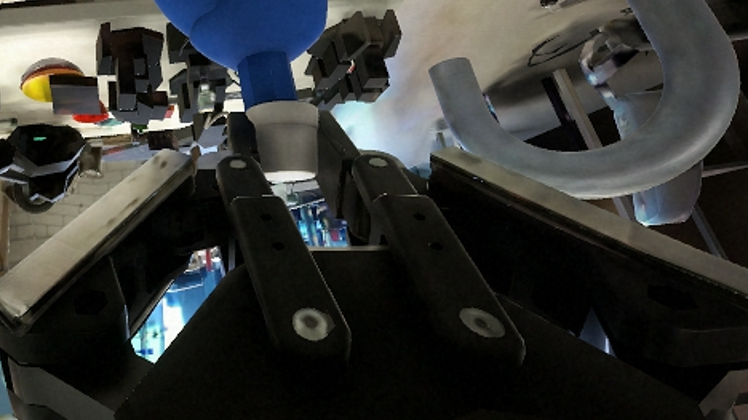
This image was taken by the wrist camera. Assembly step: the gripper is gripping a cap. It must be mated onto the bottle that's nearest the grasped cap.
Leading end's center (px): (281, 111)
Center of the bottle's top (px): (272, 108)
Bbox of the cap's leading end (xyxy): [245, 100, 318, 121]
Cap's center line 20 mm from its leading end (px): (284, 168)
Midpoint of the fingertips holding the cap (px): (277, 134)
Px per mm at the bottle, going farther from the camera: 0.9
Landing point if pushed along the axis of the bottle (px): (279, 103)
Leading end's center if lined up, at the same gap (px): (273, 116)
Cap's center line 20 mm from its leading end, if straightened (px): (292, 167)
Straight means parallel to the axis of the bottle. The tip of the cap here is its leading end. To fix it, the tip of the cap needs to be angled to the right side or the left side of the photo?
It needs to be angled to the left side.
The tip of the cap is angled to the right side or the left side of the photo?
It is angled to the right side.
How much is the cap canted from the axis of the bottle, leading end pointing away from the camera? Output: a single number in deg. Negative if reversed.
-1
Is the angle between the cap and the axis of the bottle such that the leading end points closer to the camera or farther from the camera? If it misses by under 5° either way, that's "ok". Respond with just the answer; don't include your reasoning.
ok
